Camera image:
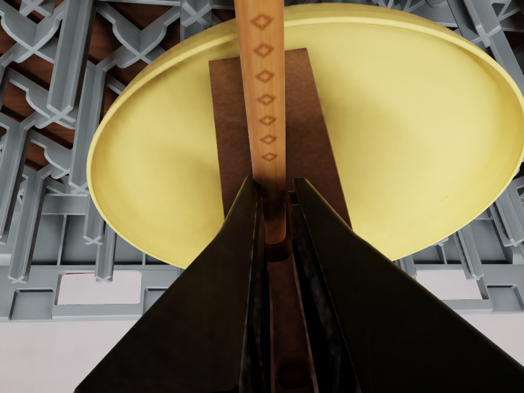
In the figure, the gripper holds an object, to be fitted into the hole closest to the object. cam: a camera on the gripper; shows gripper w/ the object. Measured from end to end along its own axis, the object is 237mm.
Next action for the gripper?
Move the object 2.5 mm toward the camera. Then slide it straight in.
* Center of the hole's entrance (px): [274, 247]
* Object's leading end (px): [272, 234]
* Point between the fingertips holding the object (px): [271, 198]
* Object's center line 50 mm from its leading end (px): [265, 110]
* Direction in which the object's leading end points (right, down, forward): [0.05, 0.54, 0.84]
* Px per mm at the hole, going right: 3.6
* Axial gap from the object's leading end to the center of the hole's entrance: 3.1 mm
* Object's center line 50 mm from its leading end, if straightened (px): [261, 111]
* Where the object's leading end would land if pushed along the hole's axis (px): [273, 239]
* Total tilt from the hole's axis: 1°
